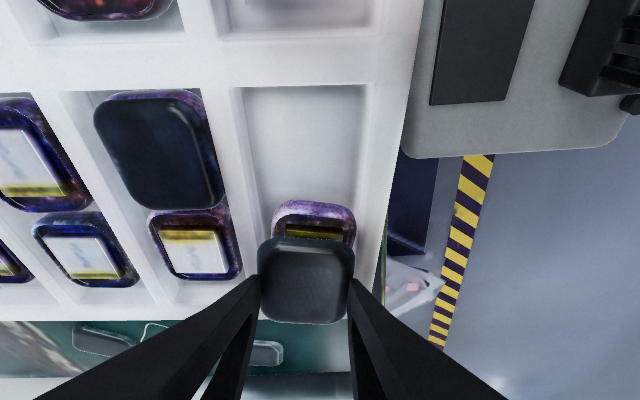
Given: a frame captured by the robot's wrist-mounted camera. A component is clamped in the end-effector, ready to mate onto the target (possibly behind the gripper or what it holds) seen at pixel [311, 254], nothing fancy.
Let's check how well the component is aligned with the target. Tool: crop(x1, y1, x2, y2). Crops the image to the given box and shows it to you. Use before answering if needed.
crop(210, 170, 380, 340)
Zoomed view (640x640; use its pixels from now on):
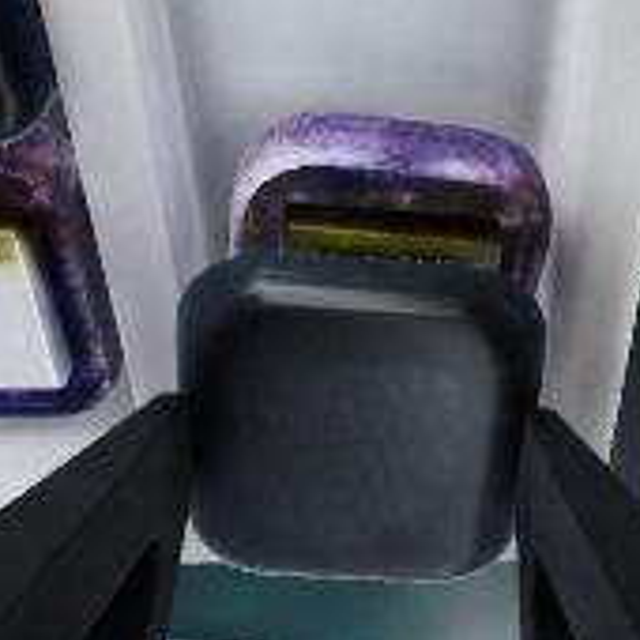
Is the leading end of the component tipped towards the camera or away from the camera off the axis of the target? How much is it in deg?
Away, 6°
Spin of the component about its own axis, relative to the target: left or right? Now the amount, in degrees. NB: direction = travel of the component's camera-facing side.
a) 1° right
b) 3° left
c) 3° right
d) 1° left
b
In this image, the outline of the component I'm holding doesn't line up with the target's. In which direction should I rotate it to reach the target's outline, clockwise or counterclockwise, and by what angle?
Clockwise, 3°.
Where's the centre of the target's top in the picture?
[381, 319]
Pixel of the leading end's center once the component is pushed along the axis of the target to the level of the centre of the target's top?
[366, 296]
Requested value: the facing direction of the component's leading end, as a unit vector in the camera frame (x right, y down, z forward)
[0.01, -0.50, 0.87]
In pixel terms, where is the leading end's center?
[357, 425]
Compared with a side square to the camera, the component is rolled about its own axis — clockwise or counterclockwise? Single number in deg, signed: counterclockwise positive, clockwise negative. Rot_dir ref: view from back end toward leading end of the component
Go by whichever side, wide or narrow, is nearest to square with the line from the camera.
1
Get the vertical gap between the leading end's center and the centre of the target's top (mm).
19.4 mm
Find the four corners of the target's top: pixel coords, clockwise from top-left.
[278, 222], [505, 242], [472, 402], [272, 387]
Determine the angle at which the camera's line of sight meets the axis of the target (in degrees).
47°
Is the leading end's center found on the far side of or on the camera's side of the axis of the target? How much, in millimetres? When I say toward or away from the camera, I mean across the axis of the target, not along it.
Camera's side, 3.8 mm
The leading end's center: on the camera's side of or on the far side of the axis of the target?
Camera's side
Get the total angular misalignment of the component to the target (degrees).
6°
